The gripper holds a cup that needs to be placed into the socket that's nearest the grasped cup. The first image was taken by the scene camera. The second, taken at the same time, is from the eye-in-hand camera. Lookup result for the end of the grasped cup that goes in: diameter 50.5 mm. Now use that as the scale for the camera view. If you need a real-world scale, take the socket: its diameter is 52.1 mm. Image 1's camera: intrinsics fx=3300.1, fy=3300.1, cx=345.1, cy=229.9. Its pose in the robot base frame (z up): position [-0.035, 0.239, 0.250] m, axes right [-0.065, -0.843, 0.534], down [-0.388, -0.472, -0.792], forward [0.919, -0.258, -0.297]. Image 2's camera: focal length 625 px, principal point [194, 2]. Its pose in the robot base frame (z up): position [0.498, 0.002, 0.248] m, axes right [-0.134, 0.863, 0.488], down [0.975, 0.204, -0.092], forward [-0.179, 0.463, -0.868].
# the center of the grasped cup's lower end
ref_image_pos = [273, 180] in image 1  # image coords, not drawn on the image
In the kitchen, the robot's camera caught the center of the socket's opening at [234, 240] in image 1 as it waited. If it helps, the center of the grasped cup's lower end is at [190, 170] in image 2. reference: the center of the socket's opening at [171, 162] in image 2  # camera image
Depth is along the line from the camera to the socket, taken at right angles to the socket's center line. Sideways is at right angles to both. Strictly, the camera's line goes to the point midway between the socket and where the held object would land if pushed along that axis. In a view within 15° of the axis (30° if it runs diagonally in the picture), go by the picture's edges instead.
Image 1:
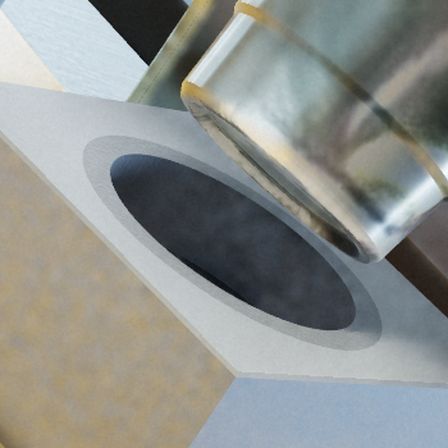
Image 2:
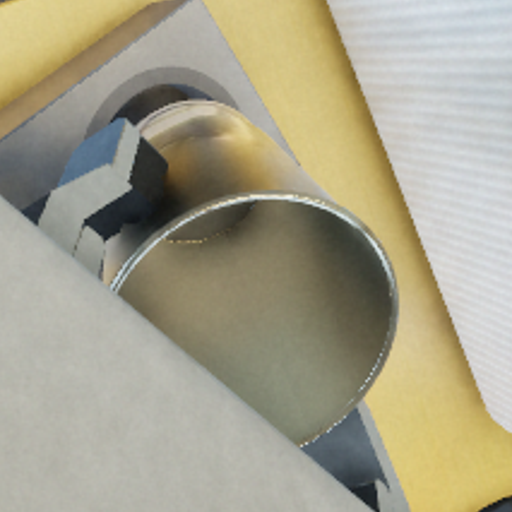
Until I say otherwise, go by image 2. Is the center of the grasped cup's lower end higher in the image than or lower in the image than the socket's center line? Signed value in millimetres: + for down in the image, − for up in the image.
0.5
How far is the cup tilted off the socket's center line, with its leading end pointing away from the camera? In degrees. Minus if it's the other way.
11
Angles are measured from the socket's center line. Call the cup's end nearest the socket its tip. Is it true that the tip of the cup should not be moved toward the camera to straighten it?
No
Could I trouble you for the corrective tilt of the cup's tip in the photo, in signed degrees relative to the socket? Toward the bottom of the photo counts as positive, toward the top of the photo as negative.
+23°
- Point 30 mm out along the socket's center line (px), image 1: [322, 107]
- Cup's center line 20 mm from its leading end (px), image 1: [347, 98]
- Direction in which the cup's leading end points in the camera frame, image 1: [-0.66, 0.74, -0.12]
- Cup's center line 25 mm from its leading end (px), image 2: [207, 213]
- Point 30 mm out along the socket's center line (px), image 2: [218, 176]
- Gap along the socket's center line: 13.6 mm
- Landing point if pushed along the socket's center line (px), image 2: [171, 164]
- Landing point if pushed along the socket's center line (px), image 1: [234, 239]
